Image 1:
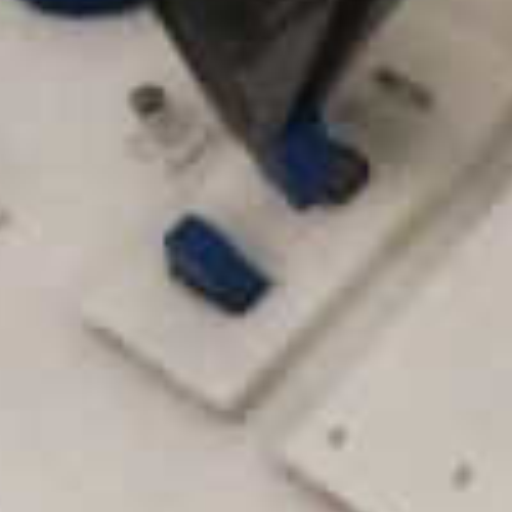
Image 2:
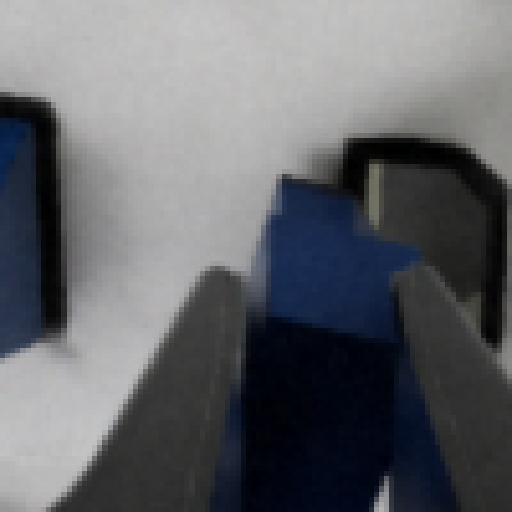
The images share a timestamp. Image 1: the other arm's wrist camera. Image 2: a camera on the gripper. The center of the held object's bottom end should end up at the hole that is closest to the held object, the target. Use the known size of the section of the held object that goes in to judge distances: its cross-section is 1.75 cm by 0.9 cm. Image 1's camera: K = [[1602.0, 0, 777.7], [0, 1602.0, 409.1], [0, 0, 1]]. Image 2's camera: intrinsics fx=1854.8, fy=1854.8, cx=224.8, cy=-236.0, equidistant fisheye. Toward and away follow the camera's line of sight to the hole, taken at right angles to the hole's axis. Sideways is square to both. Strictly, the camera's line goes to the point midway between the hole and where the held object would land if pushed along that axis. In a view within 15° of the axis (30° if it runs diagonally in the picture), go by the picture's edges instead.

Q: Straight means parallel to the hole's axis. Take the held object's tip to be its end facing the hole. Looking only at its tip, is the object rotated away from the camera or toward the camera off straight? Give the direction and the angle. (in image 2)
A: Away from the camera, 3°
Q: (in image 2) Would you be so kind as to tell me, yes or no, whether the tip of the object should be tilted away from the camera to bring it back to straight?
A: No
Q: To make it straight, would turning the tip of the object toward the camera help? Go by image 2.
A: Yes
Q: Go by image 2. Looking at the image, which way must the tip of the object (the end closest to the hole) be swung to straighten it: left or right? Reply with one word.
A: right
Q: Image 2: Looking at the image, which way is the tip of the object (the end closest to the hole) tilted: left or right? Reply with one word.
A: left
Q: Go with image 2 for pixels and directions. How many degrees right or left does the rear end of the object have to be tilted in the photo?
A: 11° left.
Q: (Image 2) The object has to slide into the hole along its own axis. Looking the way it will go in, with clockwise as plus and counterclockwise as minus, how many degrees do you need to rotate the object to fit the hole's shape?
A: -15°
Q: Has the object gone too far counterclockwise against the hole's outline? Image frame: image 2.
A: No
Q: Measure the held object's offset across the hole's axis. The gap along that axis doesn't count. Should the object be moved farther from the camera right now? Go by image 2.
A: No
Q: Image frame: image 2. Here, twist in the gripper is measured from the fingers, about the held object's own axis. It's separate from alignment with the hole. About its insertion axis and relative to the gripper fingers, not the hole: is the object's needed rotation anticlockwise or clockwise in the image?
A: anticlockwise
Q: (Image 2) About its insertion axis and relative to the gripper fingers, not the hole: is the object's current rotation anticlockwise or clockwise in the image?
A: clockwise
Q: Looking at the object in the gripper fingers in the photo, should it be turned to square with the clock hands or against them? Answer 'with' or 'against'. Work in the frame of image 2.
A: against
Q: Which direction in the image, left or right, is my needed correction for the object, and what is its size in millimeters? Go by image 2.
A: Right, 9 mm
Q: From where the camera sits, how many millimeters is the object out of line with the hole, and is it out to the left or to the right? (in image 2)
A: 9 mm, to the left
